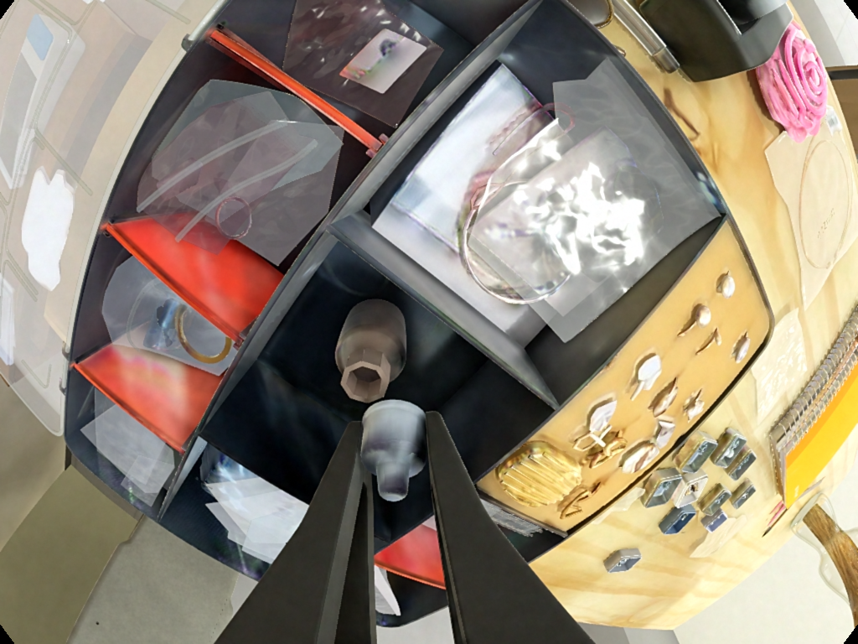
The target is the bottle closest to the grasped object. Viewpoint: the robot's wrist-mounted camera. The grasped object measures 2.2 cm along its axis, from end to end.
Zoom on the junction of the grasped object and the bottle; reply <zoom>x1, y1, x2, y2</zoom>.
<zoom>290, 310, 510, 530</zoom>
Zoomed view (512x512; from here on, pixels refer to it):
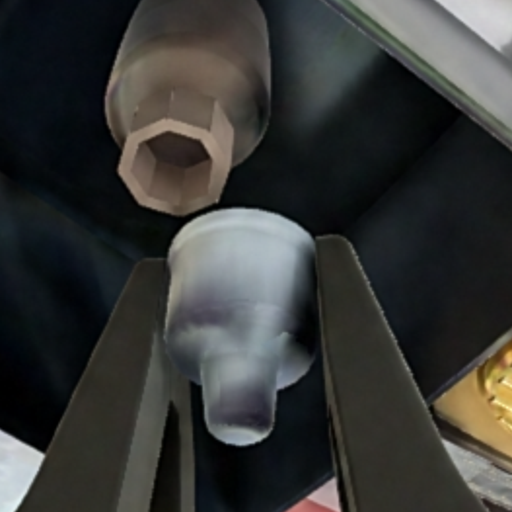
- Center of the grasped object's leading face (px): (245, 259)
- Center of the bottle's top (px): (173, 168)
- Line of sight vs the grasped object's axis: 49°
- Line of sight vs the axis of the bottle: 32°
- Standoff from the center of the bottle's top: 6.4 mm
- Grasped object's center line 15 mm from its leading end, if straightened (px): (241, 353)
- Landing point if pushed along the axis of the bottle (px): (247, 226)
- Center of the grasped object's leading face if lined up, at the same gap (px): (166, 200)
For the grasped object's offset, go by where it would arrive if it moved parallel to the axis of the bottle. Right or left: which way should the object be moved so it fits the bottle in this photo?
left
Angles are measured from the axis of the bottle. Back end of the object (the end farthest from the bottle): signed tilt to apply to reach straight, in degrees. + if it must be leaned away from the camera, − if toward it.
-12°
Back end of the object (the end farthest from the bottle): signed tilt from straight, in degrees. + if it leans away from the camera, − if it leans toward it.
12°
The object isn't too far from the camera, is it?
Yes, it is.
